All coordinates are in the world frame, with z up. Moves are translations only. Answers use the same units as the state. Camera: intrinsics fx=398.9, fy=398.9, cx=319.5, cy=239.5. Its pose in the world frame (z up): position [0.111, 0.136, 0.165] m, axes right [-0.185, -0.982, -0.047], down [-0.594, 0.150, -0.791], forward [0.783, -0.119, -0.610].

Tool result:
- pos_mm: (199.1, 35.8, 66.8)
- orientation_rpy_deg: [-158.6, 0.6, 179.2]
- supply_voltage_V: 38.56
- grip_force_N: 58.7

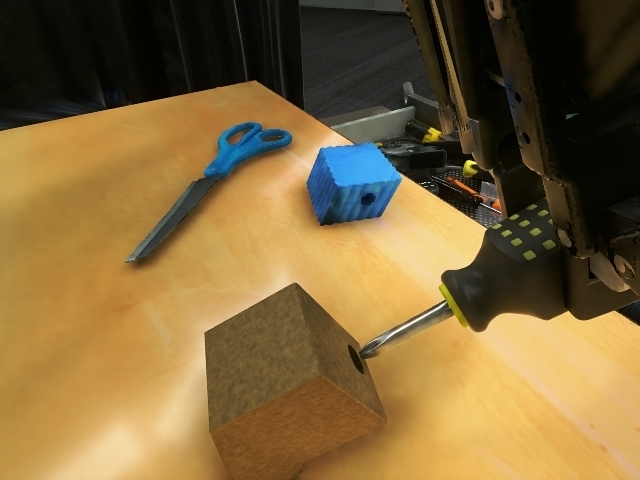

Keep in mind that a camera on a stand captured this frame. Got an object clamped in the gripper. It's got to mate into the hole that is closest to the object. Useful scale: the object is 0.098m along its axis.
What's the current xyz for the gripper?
(199.1, 35.8, 66.8)
